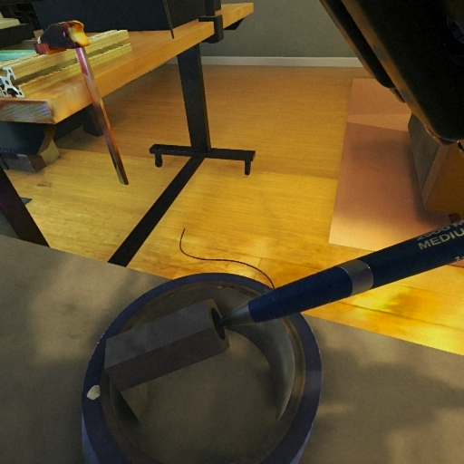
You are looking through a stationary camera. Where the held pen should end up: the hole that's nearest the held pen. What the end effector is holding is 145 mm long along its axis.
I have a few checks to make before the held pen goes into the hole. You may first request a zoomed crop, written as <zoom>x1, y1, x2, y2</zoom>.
<zoom>190, 230, 320, 360</zoom>
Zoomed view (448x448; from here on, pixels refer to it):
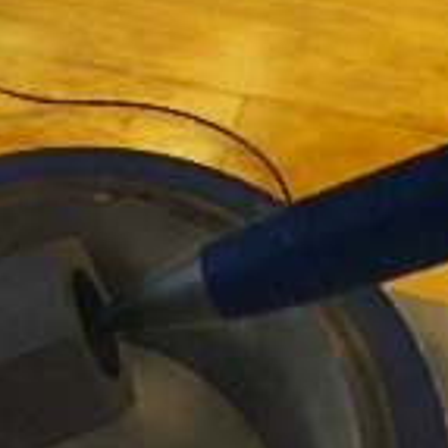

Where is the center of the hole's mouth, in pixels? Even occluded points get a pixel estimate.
(96, 323)

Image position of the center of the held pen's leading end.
(107, 320)

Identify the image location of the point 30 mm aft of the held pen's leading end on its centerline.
(359, 233)

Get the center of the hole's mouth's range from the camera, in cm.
12.2 cm

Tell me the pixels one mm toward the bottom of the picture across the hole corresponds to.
9.5

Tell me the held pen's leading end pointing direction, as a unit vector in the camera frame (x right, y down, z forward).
[-0.86, 0.39, 0.34]

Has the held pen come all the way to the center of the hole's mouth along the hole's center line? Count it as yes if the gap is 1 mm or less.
Yes

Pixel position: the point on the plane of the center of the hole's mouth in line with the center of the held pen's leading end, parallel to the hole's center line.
(101, 322)

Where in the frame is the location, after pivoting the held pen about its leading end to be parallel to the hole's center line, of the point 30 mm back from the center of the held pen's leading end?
(363, 220)

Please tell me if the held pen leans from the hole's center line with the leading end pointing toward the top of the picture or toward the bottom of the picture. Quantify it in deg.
Up, 2.0°

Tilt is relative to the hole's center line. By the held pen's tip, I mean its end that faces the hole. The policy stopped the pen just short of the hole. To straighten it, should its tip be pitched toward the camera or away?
Its tip should be pitched toward the camera.

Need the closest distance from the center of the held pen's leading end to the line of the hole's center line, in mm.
2.0 mm
